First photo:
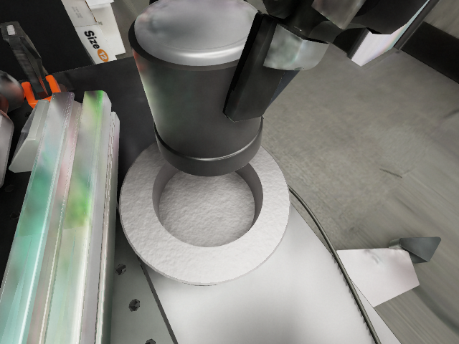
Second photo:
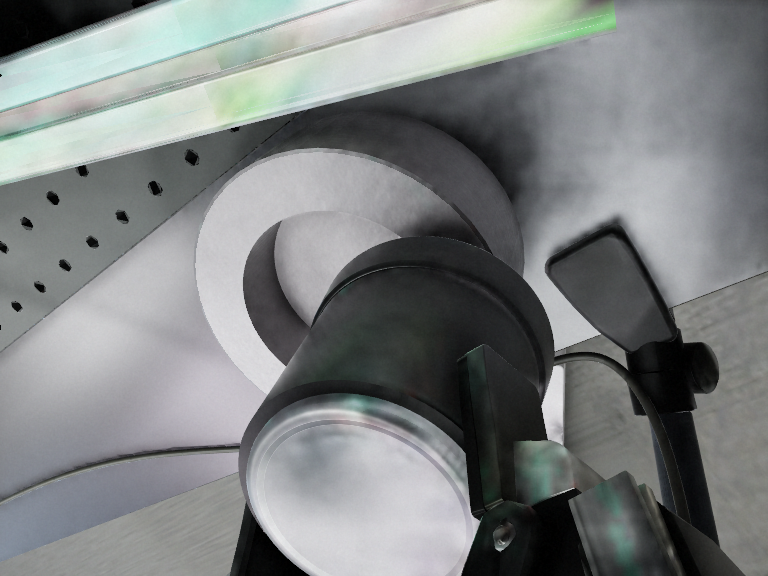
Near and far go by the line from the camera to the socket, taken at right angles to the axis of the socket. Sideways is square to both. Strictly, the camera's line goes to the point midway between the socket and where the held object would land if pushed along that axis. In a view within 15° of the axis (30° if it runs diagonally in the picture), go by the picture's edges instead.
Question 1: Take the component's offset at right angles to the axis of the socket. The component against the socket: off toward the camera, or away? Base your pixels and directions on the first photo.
away
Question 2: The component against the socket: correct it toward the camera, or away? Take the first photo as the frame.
toward the camera
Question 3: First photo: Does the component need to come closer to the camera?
Yes.
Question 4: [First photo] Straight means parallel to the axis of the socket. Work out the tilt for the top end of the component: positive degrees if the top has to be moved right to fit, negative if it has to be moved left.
+6°
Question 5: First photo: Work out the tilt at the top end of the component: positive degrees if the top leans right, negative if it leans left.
-6°
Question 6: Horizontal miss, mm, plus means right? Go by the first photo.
-2.5 mm
